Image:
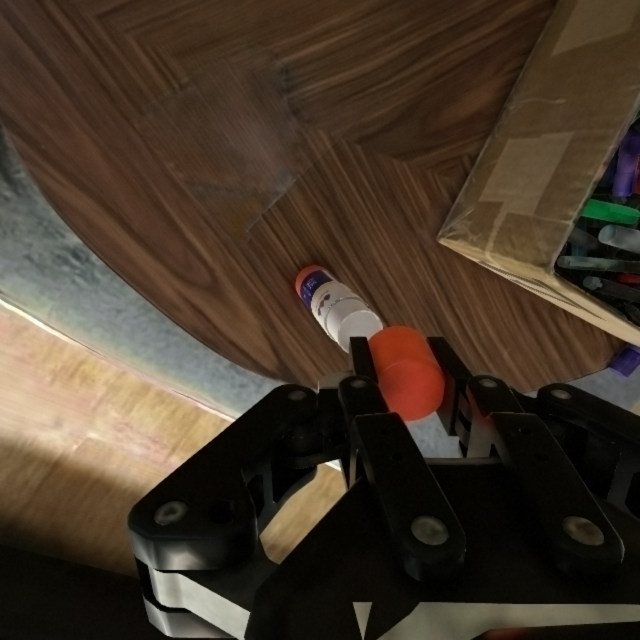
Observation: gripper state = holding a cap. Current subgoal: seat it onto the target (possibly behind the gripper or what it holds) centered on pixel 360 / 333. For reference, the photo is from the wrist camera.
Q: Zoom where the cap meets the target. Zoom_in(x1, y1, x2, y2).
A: zoom_in(300, 240, 460, 400)
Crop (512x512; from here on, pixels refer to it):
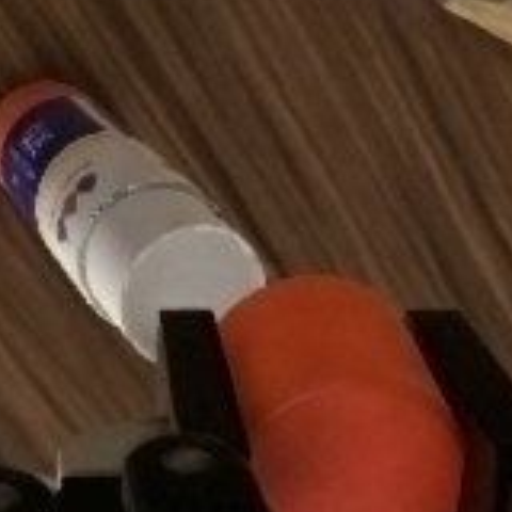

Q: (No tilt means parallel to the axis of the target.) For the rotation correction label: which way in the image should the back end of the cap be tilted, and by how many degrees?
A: Right, 13.0°

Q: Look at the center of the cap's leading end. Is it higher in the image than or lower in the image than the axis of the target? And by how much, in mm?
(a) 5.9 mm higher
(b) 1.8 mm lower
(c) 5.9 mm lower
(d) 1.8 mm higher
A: a

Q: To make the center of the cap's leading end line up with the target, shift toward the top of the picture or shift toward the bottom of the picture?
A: Down

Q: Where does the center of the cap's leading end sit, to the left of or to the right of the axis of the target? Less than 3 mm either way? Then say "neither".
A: neither

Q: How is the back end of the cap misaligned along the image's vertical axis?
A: Tilted down

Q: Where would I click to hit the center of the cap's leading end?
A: [305, 370]

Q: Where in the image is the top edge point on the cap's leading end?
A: [314, 273]

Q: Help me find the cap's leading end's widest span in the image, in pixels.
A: 216 px

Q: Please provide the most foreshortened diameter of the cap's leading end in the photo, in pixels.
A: 182 px

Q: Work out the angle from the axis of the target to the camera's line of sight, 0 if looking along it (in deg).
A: 29.4°

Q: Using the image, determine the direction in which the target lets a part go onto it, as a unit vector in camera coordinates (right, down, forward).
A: [-0.25, -0.33, 0.91]

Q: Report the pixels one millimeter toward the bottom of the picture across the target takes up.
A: 6.0

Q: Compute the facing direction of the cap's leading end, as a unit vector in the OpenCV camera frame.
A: [-0.03, -0.42, 0.91]

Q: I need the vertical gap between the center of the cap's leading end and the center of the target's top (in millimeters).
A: 40.4 mm

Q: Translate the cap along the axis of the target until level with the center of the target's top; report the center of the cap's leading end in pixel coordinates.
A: [195, 262]

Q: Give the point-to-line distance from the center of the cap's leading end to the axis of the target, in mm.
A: 5.9 mm
